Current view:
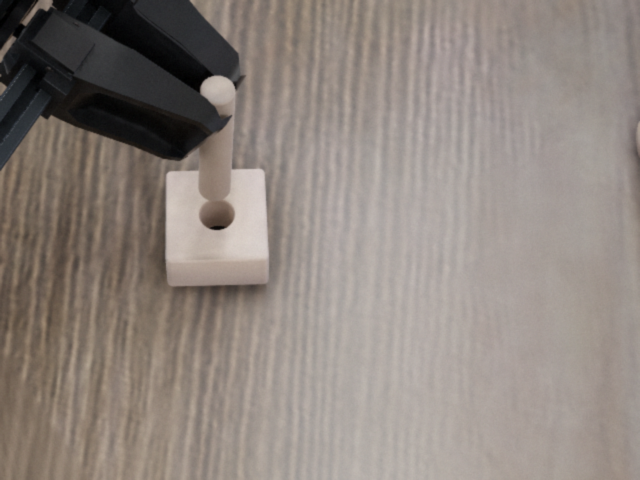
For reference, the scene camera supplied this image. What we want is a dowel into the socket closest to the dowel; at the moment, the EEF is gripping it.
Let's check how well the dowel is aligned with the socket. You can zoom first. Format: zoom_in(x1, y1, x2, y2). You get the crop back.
zoom_in(110, 90, 290, 270)
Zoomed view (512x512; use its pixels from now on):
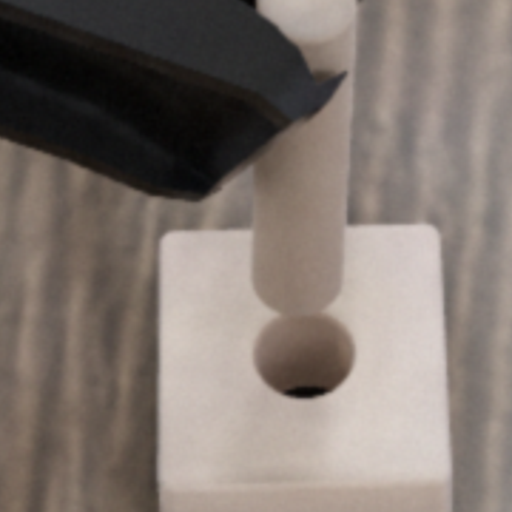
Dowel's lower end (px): (297, 277)
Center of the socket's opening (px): (304, 352)
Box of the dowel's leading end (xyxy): [251, 238, 342, 317]
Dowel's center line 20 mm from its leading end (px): (303, 170)
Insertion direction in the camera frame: [-0.03, 0.50, 0.87]
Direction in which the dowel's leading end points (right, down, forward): [-0.08, 0.47, 0.88]
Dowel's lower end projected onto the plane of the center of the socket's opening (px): (300, 354)
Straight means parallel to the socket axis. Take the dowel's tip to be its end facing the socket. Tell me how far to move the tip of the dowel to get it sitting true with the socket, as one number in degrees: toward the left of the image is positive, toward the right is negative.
-3°
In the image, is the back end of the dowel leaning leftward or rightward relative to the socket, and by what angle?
Rightward, 3°
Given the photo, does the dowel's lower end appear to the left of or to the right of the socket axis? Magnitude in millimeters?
0 mm
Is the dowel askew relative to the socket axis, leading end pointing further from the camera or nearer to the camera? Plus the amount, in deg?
2° further
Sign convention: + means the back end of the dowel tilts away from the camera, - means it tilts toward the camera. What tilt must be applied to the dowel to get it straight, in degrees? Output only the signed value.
+2
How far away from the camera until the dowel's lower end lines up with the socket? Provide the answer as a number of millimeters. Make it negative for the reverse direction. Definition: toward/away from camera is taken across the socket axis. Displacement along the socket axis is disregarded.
0
